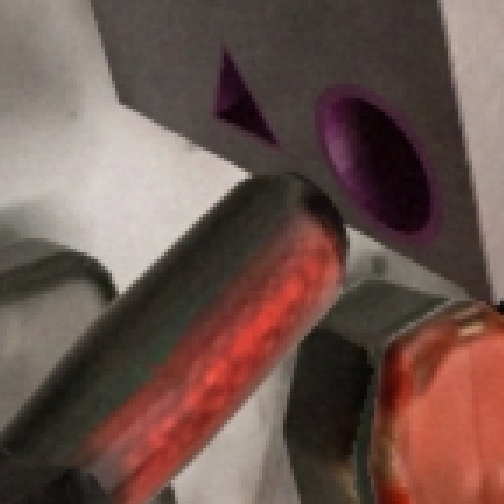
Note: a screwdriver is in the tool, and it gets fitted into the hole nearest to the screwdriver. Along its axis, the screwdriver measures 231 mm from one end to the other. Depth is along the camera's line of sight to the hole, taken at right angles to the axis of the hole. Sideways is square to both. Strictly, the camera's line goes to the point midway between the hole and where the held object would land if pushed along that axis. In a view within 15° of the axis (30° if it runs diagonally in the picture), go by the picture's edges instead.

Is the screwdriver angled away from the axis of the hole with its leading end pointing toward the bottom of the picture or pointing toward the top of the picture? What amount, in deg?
10° up
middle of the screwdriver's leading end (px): [312, 211]
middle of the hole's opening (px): [376, 164]
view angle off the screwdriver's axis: 61°
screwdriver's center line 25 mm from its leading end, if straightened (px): [219, 279]
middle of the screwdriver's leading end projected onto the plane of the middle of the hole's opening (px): [381, 159]
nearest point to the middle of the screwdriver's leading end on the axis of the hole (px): [306, 215]
